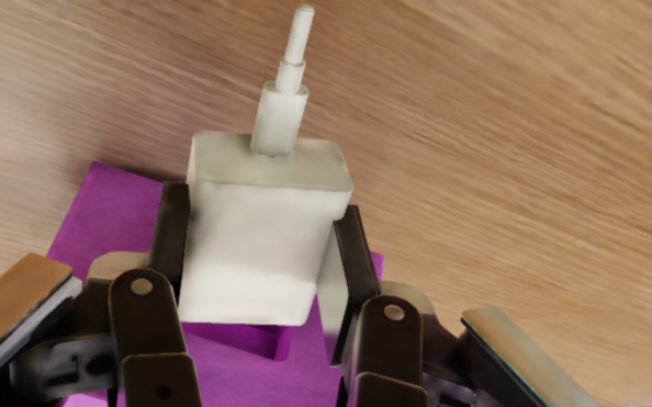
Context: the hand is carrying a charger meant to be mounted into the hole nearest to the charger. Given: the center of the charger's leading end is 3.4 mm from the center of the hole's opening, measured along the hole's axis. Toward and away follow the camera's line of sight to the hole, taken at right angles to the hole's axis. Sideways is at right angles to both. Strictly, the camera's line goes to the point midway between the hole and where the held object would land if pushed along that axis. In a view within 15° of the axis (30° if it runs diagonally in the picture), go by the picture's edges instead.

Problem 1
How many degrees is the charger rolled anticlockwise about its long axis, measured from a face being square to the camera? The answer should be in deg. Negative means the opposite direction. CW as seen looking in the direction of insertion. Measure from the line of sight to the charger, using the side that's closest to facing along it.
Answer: 16
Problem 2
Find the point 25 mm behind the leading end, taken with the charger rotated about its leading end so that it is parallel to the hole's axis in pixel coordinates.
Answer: (254, 269)
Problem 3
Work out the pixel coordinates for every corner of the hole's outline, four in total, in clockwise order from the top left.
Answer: (178, 263), (298, 302), (287, 364), (158, 323)
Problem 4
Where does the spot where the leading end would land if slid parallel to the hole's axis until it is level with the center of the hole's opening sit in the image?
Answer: (229, 323)
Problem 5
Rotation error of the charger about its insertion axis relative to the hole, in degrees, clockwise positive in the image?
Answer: -16
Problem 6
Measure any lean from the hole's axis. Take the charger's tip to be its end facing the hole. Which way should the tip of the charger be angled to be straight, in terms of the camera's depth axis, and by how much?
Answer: Away from the camera, 8°
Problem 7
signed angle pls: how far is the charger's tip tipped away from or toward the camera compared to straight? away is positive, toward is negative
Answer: -8°
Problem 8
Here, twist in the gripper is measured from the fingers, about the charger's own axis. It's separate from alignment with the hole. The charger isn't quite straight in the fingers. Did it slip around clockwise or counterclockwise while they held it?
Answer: It slipped around counterclockwise, 7 degrees.
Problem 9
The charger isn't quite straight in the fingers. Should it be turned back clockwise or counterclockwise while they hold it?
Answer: It should be turned back clockwise, 7 degrees.
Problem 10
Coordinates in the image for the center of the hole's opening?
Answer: (231, 312)
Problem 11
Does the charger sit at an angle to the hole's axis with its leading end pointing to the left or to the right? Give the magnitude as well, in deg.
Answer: Right, 7°
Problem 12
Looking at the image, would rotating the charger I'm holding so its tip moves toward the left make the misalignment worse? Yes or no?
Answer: No
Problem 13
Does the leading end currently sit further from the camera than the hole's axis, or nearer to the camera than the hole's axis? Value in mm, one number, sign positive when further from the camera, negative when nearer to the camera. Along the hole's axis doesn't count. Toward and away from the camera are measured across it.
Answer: -3.5
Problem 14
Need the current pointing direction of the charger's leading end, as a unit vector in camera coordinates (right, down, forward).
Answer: [-0.16, 0.76, 0.63]
